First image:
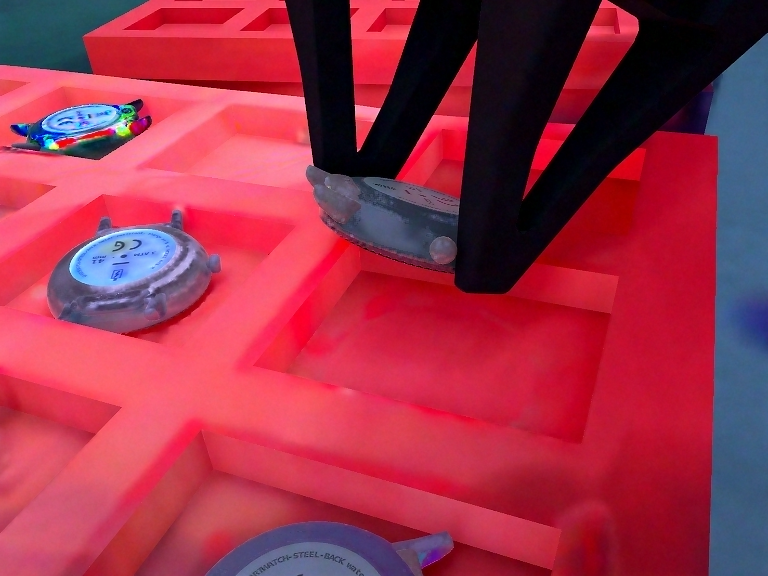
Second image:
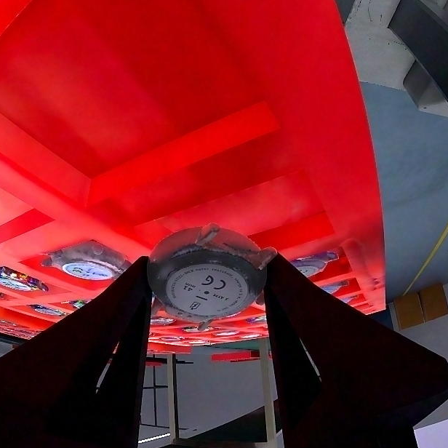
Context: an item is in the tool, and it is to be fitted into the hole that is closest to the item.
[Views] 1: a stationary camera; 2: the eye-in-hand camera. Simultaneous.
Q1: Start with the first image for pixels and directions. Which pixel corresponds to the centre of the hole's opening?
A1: (447, 319)
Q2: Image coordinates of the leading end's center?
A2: (409, 243)
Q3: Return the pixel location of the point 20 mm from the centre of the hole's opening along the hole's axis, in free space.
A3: (446, 243)
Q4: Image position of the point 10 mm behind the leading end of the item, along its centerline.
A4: (422, 200)
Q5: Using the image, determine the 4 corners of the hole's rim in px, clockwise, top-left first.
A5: (356, 234), (619, 276), (584, 448), (251, 367)
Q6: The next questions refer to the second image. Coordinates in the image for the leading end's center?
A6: (207, 268)
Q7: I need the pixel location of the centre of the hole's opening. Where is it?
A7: (238, 233)
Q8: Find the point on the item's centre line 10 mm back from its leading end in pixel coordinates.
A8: (206, 289)
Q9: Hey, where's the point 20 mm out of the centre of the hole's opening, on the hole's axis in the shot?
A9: (243, 282)
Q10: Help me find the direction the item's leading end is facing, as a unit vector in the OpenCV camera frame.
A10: [-0.02, -0.46, 0.89]
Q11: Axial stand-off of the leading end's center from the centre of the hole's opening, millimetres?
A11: 14 mm
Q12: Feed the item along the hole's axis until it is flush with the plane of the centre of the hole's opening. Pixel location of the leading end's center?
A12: (205, 234)
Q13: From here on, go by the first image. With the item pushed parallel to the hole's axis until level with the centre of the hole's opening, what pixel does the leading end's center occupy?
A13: (411, 293)
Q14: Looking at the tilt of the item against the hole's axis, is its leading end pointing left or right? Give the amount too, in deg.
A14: 17.6° left
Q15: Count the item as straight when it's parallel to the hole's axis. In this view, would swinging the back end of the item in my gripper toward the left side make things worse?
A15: No
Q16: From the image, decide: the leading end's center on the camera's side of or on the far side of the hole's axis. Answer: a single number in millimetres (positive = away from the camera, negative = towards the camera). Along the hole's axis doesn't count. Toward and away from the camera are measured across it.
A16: +10
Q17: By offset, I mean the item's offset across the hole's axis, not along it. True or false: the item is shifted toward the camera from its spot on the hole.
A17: False
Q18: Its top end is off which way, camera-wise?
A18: Away from the camera.
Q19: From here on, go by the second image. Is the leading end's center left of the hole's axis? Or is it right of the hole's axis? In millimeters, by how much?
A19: 13 mm left
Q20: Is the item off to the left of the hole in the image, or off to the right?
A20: It's off to the left.
